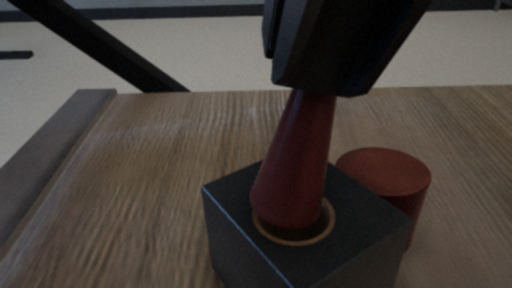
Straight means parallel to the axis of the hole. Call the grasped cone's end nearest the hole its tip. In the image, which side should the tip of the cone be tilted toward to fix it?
Right

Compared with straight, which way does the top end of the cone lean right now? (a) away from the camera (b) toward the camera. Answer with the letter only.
a

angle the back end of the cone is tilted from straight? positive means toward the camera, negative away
-2.4°

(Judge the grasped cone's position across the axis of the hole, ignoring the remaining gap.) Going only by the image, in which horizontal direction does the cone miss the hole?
Leftward

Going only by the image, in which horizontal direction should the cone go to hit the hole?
Rightward

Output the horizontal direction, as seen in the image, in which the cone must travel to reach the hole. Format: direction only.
right
